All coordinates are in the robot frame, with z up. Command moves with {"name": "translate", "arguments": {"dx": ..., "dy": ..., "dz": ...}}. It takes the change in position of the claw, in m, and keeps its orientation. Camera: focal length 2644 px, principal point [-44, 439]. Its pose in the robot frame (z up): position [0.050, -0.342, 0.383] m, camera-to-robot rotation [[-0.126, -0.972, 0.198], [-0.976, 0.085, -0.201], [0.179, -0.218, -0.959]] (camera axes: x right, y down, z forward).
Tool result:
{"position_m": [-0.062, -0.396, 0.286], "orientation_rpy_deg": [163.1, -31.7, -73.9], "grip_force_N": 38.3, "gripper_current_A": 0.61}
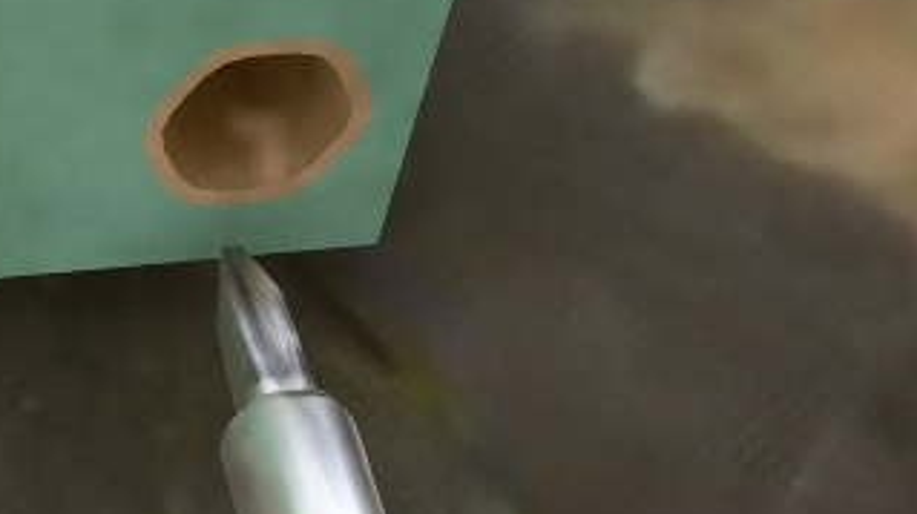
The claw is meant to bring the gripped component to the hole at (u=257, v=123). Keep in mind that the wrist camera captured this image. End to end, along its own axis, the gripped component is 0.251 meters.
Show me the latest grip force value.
38.3 N
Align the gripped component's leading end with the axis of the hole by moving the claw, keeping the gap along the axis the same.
{"name": "translate", "arguments": {"dx": 0.005, "dy": -0.001, "dz": 0.010}}
